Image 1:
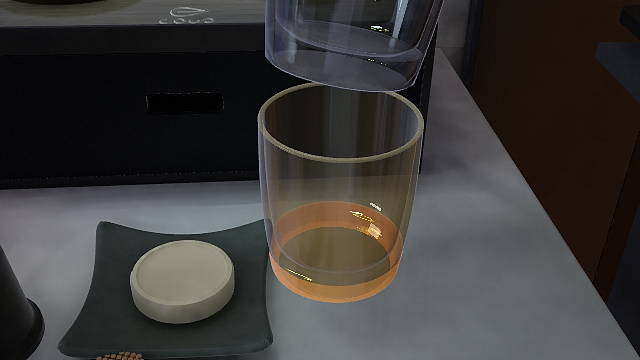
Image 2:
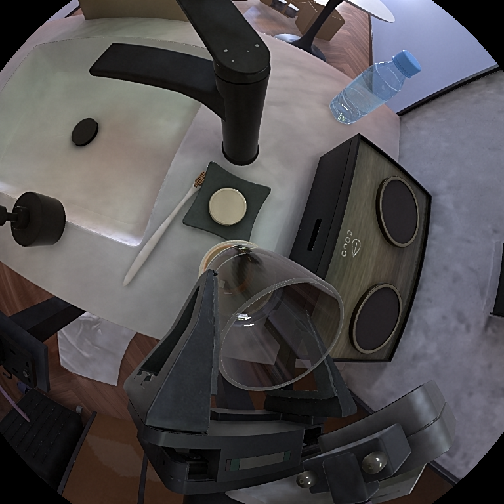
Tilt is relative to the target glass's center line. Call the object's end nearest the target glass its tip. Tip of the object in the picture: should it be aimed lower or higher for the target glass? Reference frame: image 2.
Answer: lower

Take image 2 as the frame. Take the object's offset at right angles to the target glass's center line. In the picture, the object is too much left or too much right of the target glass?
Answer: Too much left

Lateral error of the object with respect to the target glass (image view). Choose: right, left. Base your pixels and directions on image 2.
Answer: Left

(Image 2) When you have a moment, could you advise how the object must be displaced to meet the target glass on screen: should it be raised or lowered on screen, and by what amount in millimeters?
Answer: Lowered, 2.7 mm

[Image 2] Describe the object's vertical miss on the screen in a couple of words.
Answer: Too far up

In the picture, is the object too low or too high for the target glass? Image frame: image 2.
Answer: It's too high in the picture.

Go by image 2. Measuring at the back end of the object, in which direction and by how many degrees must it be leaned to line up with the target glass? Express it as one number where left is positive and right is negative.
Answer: +6.3°

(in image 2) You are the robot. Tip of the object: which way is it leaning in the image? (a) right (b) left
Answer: b
